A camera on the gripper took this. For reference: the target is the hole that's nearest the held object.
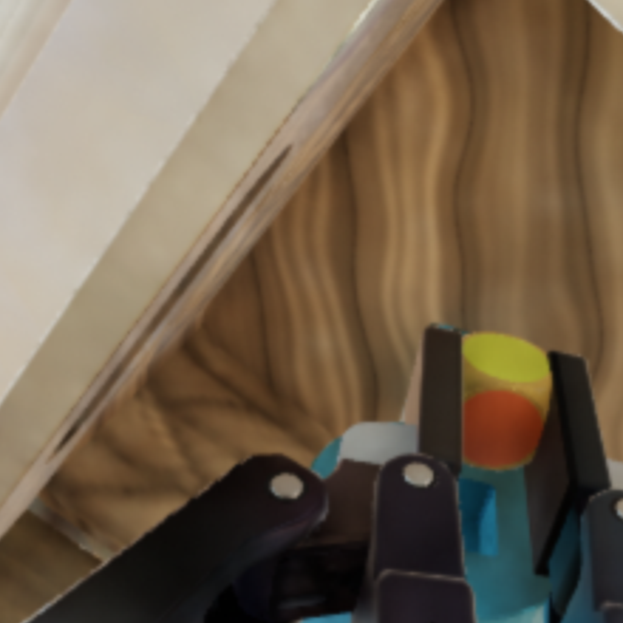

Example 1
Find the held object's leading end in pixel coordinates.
(482, 441)

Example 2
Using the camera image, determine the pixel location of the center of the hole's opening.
(444, 507)

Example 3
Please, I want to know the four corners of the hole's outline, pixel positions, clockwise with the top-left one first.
(395, 462), (495, 485), (497, 557), (387, 533)

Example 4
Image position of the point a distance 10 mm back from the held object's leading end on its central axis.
(494, 398)

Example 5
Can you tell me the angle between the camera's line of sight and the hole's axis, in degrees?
51

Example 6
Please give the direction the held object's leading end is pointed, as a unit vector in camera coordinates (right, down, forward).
[-0.21, 0.84, 0.50]

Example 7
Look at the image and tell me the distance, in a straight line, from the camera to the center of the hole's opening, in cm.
19.2 cm

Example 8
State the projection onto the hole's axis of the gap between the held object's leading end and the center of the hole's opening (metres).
0.019

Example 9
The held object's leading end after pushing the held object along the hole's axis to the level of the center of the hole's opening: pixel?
(455, 512)

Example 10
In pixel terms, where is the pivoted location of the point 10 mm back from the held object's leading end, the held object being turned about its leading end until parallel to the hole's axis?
(497, 400)

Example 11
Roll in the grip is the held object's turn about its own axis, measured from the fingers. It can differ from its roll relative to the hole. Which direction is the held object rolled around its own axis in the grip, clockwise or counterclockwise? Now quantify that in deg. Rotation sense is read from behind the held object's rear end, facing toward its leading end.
0 degrees

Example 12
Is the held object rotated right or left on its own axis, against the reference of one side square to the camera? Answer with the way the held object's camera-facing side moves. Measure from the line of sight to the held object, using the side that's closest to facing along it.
right
